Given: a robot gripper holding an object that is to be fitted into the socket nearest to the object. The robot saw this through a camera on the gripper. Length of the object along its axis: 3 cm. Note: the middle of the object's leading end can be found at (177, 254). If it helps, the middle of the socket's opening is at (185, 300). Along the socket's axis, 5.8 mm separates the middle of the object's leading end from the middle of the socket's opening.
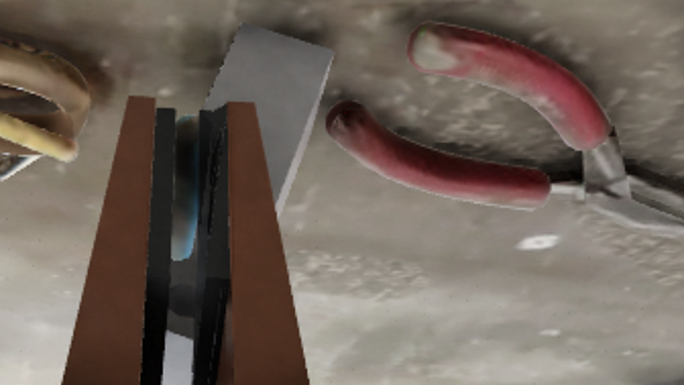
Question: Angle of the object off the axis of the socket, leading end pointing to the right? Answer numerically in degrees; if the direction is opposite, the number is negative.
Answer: 2
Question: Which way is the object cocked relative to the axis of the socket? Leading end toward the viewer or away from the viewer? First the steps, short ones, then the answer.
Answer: Leading end at (177, 254)
30 mm back along its center line: (190, 119)
If it were straight, that would be at (192, 151)
The difference has a component of 34.5 px away from the viewer
At about 5.32 px/mm, that's 34.5 / 5.32 = 6.5 mm
Its tail end leans asin(6.5 / 30) = 13° that way, so its leading end points toward the viewer
=> Toward
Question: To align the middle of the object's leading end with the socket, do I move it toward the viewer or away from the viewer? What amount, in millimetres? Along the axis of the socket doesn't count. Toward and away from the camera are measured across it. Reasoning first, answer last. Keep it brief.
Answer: Leading end at (177, 254), socket at (185, 300)
Gap along the axis ≈ 5.8 mm
Pushed straight in, it lands at (175, 271)
Its miss has a component of 27.0 px away from the viewer
Scale that way ≈ 5.01 px/mm
Offset = 27.0 / 5.01 = 5.4 mm
=> 5.4 mm toward
